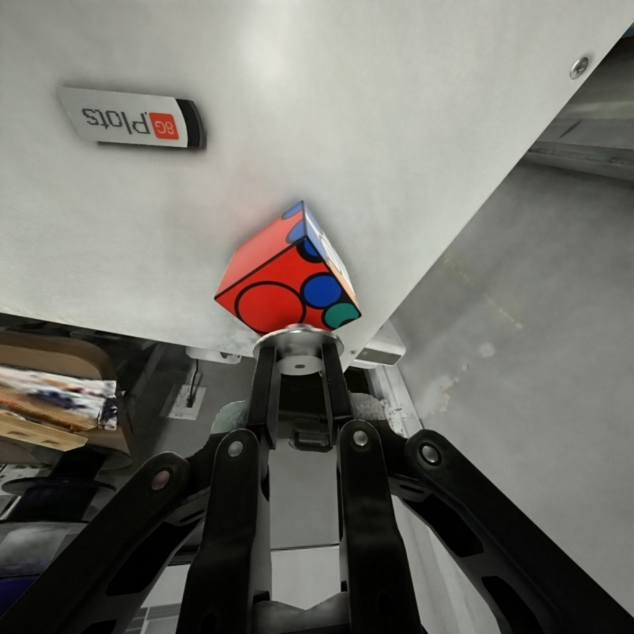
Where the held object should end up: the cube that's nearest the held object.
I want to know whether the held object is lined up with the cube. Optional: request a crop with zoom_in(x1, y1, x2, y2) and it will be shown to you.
zoom_in(150, 150, 450, 450)
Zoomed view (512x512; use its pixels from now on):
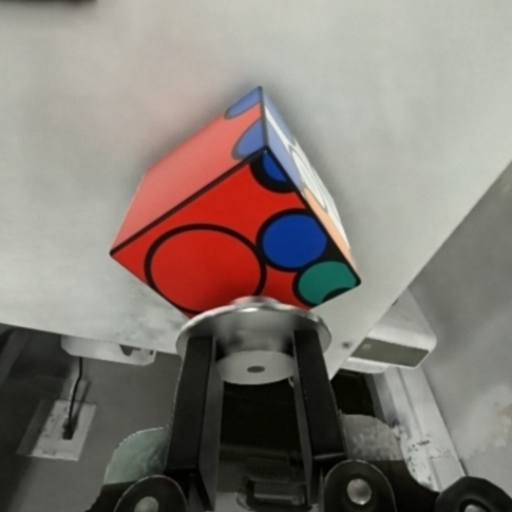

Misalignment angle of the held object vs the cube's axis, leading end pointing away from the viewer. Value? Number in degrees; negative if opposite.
-14

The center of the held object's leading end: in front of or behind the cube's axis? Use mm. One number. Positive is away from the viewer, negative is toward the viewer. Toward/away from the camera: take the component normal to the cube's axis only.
8.1

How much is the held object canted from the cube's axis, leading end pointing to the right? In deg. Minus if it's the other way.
-1

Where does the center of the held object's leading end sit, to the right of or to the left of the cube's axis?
right

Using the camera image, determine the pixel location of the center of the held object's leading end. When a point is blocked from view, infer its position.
(253, 312)

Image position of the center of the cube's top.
(243, 271)

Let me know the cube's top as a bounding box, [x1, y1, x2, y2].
[105, 145, 363, 351]

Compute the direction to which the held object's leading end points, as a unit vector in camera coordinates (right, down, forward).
[-0.08, -0.83, 0.56]

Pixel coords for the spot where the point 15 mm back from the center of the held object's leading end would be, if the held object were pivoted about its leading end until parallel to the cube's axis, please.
(254, 352)

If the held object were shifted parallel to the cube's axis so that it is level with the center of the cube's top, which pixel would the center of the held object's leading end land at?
(253, 290)
